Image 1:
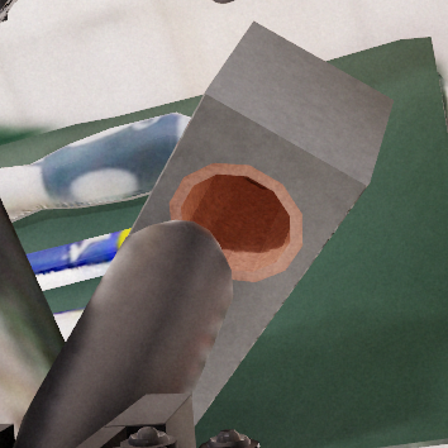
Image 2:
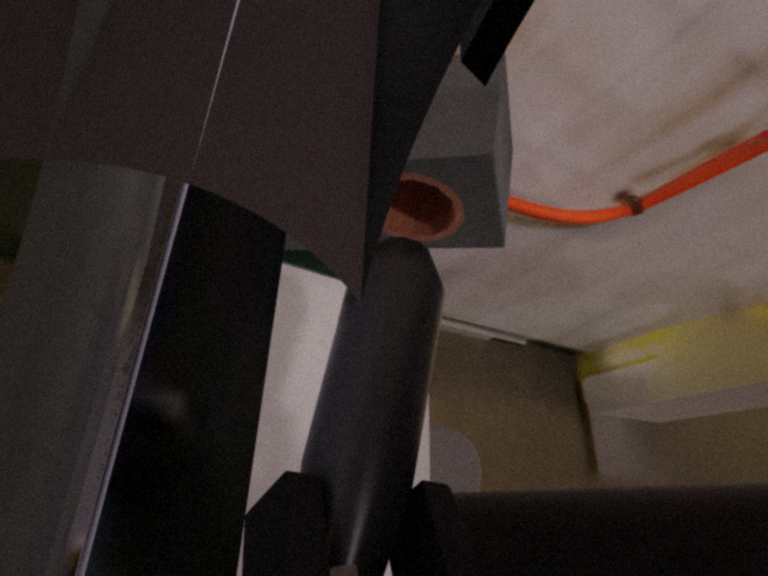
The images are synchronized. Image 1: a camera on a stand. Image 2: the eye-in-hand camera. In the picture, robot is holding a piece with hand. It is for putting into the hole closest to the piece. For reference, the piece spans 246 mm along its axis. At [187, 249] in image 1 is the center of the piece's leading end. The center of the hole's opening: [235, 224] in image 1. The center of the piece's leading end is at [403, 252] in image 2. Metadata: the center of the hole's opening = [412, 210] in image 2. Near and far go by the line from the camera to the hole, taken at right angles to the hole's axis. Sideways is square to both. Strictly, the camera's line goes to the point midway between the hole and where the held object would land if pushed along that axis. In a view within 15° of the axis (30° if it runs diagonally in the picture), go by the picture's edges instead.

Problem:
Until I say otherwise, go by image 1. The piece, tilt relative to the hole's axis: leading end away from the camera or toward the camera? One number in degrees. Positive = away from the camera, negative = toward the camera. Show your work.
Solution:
If it were straight, the piece would be seen about 37° from end-on
It's seen about 38° from end-on
Its rear end leans 38 - 37 = 1° away from the camera, so its leading end points toward the camera
Answer: -1

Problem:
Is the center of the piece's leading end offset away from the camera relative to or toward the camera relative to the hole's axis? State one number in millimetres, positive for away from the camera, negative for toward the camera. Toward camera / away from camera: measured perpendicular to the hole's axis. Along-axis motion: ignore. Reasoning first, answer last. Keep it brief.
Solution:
Image 1: leading end at [187, 249], hole at [235, 224]
Image 2: leading end at [403, 252], hole at [412, 210]
Let g be the gap along the axis, d the offset away from image 1's camera, and s the offset to the right in image 1
s ≈ -6.4 mm
In image 1 it looks 8.6 mm out along the axis: 0.56 g + 0.83 d + 0.02 s = 8.6
In image 2 it looks 0.1 mm across the axis (right is positive): -0.91 d + 0.41 s = 0.1
Solving: g = 20.0 mm, d = -3.0 mm
Answer: -3.0
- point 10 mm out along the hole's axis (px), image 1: [223, 248]
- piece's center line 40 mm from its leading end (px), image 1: [122, 382]
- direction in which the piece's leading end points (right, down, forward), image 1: [0.31, -0.53, 0.79]
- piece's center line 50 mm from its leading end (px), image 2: [360, 455]
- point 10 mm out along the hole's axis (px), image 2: [406, 237]
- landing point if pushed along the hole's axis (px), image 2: [416, 194]
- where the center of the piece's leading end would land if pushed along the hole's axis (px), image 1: [213, 200]

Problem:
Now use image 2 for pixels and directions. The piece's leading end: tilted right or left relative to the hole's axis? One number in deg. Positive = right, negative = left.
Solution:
0

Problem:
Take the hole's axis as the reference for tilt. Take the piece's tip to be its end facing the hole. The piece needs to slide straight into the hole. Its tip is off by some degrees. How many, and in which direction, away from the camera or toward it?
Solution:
2 degrees, toward the camera.
